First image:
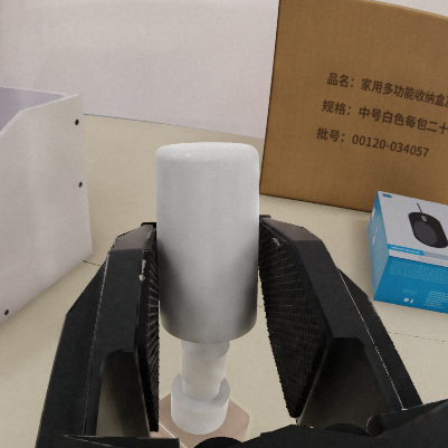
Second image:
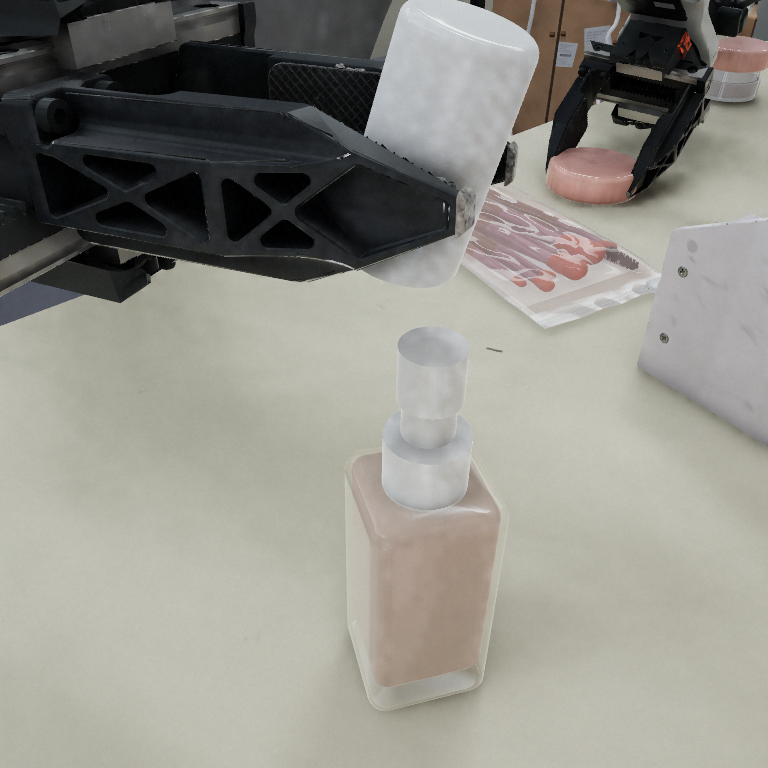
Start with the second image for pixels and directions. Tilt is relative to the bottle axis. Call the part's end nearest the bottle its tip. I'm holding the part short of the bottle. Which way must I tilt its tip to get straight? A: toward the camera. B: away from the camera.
A
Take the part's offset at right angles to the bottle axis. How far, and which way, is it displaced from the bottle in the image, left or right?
7.9 mm left
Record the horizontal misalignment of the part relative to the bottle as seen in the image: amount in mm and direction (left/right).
7.9 mm left
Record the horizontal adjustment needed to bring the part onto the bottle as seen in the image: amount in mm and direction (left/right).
7.9 mm right
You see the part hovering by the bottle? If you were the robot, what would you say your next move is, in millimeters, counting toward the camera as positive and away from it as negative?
+4.3 mm
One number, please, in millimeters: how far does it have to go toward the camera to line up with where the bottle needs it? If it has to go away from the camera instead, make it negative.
+4.3 mm
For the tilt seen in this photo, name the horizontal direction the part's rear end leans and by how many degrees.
Right, 14.9°
